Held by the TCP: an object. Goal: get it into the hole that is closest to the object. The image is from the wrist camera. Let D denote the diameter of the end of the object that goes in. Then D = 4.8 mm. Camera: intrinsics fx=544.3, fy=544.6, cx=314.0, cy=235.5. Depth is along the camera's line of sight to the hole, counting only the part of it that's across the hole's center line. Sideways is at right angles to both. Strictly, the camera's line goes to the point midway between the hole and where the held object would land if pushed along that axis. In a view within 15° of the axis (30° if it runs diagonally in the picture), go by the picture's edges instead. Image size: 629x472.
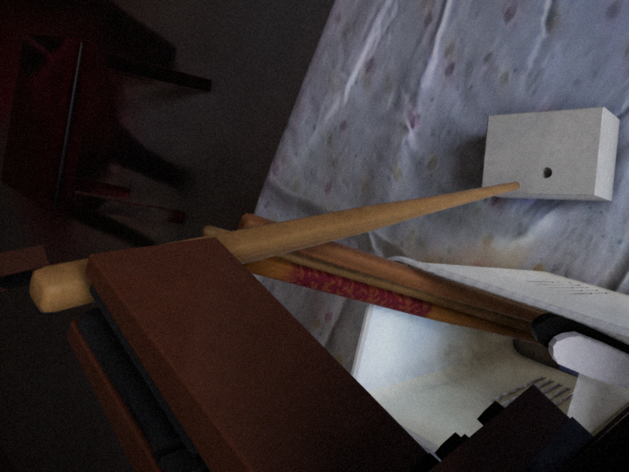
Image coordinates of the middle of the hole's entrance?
(546, 172)
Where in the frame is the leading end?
(516, 185)
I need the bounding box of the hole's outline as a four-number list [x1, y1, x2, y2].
[541, 167, 552, 178]
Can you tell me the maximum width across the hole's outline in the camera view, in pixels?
11
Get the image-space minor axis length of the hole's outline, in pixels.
10
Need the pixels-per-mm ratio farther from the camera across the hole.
1.8
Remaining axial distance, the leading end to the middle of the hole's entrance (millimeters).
33.5 mm
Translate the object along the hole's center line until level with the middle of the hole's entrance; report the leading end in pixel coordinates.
(539, 192)
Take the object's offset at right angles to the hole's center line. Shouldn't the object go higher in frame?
Yes
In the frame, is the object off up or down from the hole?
down
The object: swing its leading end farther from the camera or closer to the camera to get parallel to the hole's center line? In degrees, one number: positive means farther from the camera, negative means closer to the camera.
-7
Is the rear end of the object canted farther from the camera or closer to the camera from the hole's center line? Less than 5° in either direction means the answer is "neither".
closer
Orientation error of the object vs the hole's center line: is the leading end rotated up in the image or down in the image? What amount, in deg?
9° up
